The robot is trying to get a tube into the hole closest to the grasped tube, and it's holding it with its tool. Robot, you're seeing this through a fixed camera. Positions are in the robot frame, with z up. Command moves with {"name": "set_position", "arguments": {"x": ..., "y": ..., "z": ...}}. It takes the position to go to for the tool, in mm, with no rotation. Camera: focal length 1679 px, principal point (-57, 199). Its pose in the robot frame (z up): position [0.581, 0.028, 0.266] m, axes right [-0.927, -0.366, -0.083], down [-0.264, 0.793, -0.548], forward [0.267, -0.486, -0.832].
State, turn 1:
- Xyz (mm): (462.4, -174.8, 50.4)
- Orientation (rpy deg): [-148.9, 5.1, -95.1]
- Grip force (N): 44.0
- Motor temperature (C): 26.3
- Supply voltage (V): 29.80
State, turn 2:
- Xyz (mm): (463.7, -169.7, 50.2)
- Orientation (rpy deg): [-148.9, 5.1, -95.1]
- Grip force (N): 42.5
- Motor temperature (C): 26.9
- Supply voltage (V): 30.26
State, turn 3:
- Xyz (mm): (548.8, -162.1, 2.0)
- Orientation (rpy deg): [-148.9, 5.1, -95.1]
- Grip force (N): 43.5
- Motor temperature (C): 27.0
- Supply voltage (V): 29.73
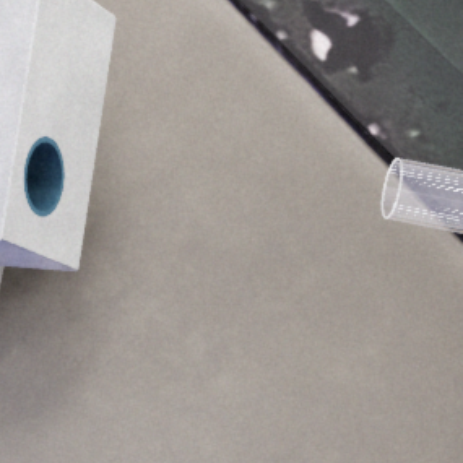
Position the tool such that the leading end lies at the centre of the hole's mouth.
{"name": "set_position", "arguments": {"x": 621.3, "y": -161.9, "z": -27.5}}
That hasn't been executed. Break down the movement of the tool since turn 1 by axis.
(86.4, 12.7, -48.4)
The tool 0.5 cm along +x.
{"name": "set_position", "arguments": {"x": 553.8, "y": -162.1, "z": 2.0}}
